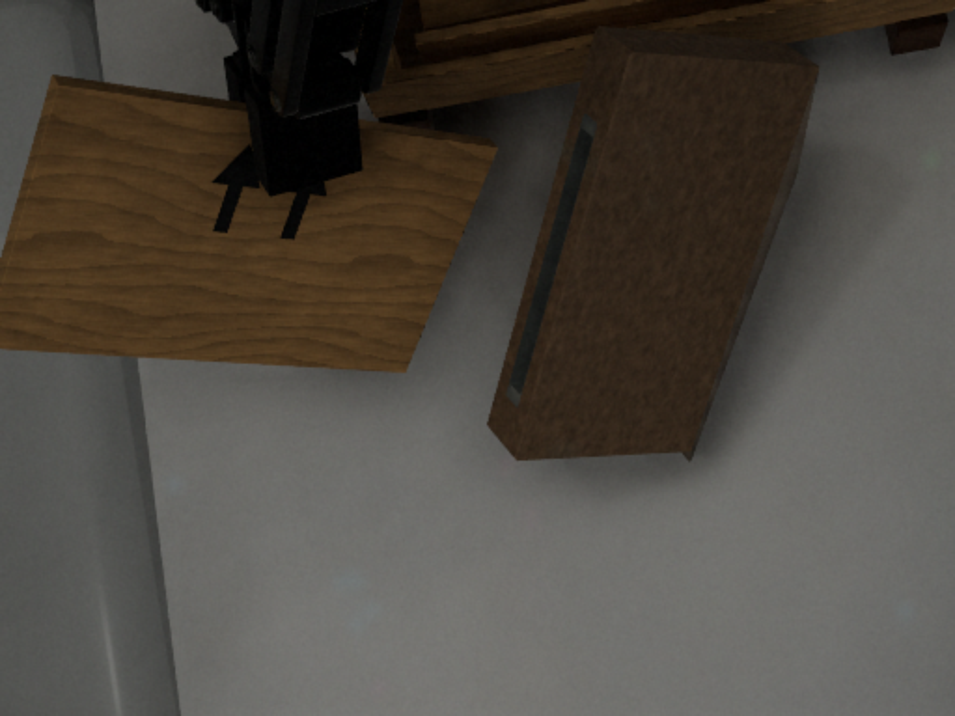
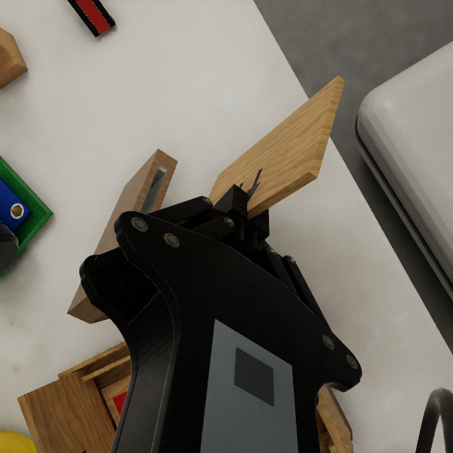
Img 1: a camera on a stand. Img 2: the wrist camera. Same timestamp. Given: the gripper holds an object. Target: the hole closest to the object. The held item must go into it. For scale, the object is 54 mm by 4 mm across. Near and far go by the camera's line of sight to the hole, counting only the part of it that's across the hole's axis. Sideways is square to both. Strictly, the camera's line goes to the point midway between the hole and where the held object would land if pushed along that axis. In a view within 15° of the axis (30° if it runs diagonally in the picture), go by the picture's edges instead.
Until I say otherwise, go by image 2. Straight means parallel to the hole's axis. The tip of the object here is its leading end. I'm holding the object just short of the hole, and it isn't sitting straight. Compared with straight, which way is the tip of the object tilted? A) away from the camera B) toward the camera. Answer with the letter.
A
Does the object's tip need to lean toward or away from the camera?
It needs to lean toward the camera.
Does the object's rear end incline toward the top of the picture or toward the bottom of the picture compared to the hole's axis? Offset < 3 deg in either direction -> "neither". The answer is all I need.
neither
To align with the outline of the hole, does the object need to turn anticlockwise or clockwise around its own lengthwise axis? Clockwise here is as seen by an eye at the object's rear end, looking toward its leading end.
anticlockwise
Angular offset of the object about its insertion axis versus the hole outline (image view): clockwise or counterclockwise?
clockwise
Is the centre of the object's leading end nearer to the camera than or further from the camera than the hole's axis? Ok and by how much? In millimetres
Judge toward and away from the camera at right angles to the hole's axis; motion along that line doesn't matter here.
further, 22.7 mm
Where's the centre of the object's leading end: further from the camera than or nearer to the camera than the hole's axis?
further
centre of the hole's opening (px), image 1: (549, 265)
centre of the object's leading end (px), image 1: (447, 259)
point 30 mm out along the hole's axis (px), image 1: (409, 264)
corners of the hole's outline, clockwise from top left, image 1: (580, 127), (593, 137), (520, 395), (509, 383)
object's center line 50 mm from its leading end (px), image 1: (222, 236)
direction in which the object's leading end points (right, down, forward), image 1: [0.83, 0.05, 0.55]
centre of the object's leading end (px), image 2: (204, 213)
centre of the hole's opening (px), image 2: (146, 210)
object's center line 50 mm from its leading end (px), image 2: (262, 170)
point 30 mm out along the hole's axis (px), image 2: (177, 180)
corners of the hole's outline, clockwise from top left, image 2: (158, 168), (165, 173), (132, 259), (123, 254)
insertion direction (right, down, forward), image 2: [-0.58, 0.41, 0.71]
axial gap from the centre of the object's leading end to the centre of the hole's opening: 5.7 mm
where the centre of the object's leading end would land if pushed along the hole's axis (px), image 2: (198, 218)
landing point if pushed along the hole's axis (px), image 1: (471, 259)
